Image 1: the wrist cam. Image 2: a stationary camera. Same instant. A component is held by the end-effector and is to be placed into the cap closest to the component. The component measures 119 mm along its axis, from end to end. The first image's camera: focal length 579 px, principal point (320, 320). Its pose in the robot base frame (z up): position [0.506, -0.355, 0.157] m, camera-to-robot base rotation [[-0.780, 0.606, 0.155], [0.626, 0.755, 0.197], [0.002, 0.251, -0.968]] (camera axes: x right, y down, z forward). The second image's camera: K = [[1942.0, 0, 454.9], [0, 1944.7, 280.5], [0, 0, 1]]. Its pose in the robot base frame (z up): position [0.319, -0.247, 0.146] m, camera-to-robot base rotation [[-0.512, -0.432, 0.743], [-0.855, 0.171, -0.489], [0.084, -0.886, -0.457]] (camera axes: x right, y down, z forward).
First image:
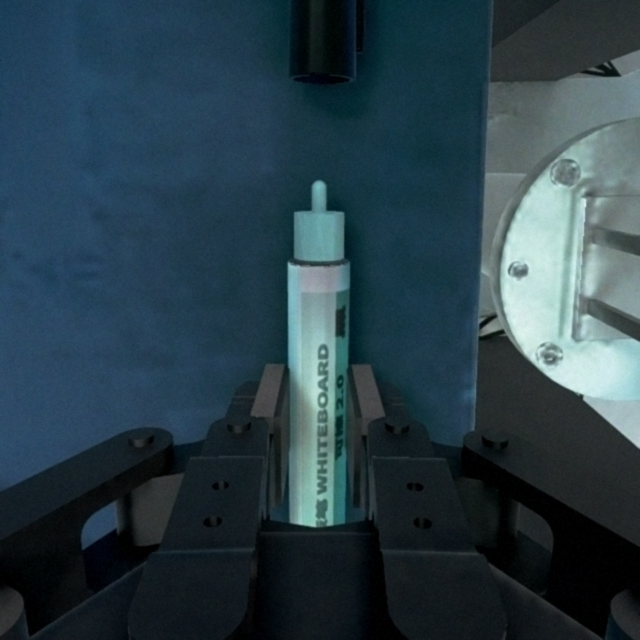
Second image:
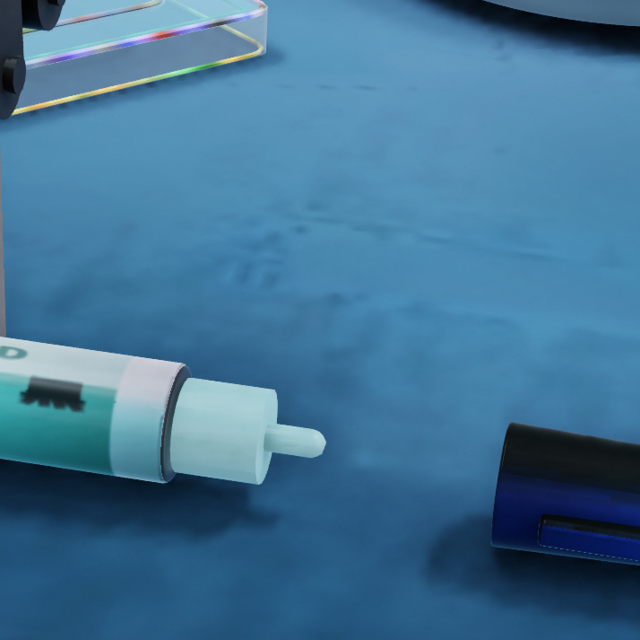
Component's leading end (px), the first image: (319, 180)
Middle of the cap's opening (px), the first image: (321, 79)
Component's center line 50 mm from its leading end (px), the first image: (318, 372)
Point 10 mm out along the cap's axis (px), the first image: (321, 123)
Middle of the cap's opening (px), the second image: (500, 483)
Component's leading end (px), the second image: (325, 445)
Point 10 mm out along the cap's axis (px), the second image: (424, 472)
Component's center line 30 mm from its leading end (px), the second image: (102, 413)
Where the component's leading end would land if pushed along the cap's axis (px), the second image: (502, 472)
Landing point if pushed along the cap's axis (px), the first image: (320, 78)
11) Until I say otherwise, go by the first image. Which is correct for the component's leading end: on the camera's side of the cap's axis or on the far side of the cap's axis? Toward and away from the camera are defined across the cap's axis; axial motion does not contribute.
Camera's side
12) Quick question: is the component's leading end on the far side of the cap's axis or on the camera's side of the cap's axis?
Camera's side
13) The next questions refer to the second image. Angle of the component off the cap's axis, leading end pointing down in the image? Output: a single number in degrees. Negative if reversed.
0
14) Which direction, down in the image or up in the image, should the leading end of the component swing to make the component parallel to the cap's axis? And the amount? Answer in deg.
0°
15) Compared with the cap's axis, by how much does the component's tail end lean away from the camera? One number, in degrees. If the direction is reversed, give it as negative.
0
